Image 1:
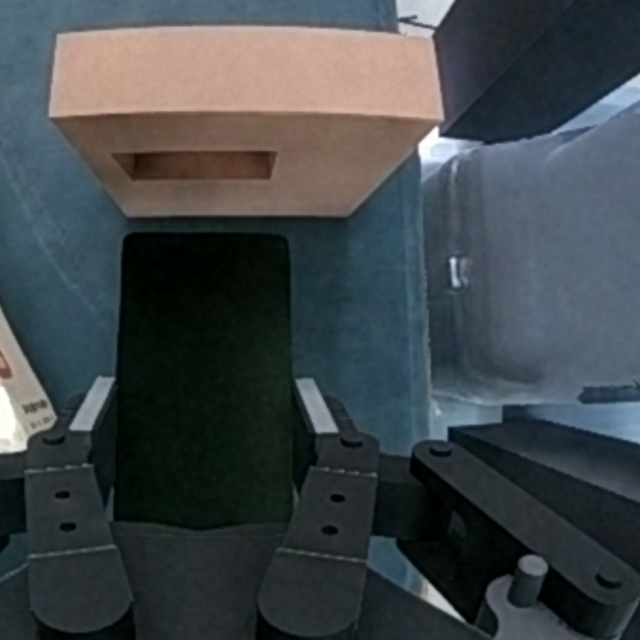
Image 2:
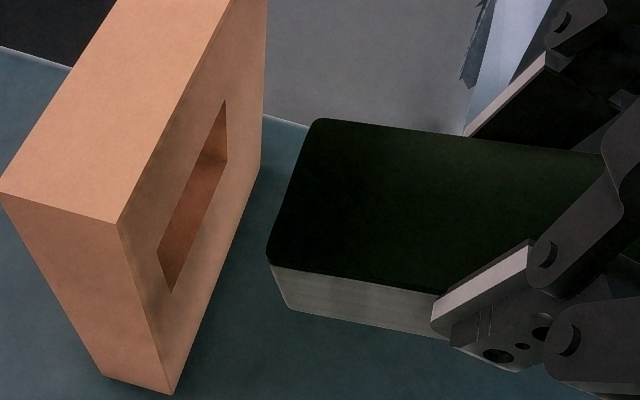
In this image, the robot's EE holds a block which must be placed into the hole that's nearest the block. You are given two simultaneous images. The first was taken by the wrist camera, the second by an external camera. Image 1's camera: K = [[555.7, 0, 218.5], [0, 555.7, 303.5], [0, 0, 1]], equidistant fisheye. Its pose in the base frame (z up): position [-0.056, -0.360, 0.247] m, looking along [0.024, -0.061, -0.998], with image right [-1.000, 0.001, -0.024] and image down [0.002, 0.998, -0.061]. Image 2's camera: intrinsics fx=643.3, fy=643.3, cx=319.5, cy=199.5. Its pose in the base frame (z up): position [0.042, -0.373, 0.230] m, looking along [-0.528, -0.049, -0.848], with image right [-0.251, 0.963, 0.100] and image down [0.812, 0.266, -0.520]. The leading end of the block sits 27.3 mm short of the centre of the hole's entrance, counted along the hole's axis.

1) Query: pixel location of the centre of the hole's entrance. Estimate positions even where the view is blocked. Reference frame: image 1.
(196, 166)
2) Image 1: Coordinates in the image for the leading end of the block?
(205, 248)
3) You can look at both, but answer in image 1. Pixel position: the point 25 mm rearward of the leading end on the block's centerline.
(204, 326)
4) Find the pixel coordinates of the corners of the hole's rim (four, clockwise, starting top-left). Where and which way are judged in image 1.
(110, 152), (278, 150), (270, 179), (127, 181)
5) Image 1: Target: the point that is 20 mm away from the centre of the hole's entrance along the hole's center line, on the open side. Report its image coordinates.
(195, 226)
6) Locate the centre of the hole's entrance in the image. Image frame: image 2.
(197, 199)
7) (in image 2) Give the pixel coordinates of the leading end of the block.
(294, 212)
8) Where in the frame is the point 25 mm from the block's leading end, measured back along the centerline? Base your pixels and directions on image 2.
(383, 227)
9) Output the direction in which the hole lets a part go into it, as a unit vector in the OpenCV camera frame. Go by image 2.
[-0.96, -0.27, 0.05]
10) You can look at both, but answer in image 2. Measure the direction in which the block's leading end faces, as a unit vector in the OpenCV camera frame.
[-0.96, -0.15, 0.22]
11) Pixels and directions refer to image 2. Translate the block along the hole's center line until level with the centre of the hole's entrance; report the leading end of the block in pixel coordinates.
(200, 186)
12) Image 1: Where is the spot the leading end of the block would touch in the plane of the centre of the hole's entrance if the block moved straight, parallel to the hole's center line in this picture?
(205, 164)
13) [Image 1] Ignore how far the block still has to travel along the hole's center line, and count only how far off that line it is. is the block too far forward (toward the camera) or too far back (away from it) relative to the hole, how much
too far forward, 1.9 mm
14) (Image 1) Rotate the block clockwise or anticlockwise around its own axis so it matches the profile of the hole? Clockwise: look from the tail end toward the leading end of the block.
anticlockwise
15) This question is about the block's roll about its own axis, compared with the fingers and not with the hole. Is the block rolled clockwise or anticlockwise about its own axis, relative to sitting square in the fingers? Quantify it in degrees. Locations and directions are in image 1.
1.6° clockwise
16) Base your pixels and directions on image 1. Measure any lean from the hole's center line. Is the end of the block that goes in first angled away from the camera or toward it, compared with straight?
away
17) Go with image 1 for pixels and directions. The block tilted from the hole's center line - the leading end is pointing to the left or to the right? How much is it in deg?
0.8° right
